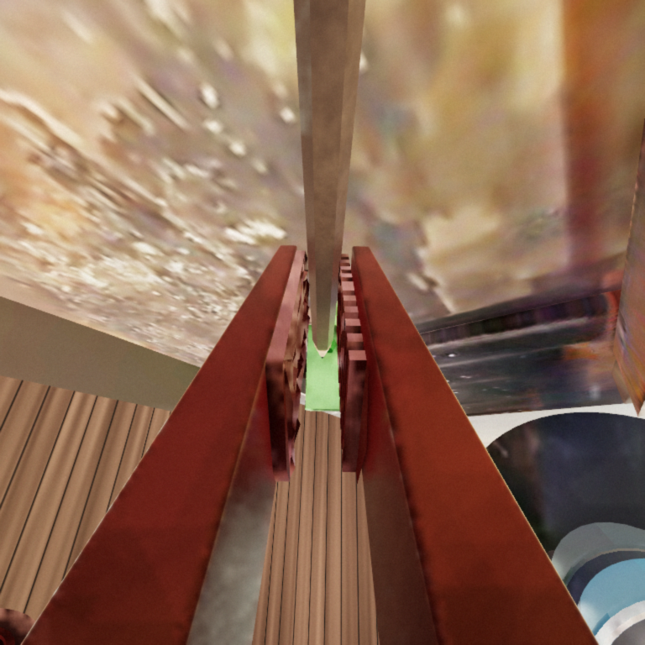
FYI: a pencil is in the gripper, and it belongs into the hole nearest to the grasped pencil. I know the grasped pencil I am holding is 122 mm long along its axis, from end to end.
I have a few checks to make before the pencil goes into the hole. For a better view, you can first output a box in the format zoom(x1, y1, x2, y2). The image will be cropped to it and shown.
zoom(270, 310, 370, 410)
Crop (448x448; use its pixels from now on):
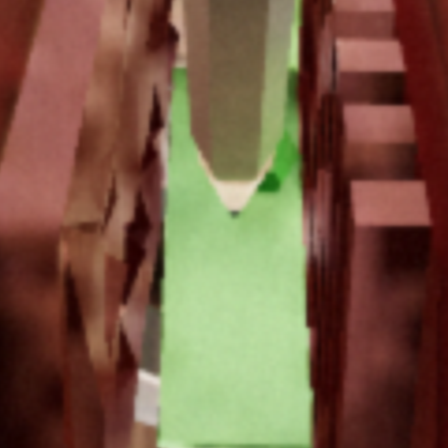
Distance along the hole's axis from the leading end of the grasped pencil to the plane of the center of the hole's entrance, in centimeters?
Unclear from nearly end-on: roughly 0 to 0.6 cm. A side view would help.
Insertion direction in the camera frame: [0.01, 0.27, 0.96]
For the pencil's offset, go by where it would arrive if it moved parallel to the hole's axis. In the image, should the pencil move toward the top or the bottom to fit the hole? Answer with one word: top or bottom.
top
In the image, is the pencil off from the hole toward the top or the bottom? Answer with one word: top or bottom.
bottom
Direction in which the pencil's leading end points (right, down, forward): [-0.01, 0.42, 0.91]
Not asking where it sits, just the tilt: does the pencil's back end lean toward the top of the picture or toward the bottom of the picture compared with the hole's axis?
Up
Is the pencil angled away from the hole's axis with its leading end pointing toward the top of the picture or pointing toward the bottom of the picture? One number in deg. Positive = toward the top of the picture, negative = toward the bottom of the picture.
-9.5
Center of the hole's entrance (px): (254, 153)
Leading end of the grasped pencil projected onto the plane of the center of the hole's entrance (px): (234, 216)
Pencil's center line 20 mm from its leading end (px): (236, 130)
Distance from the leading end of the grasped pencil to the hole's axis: 0.6 cm
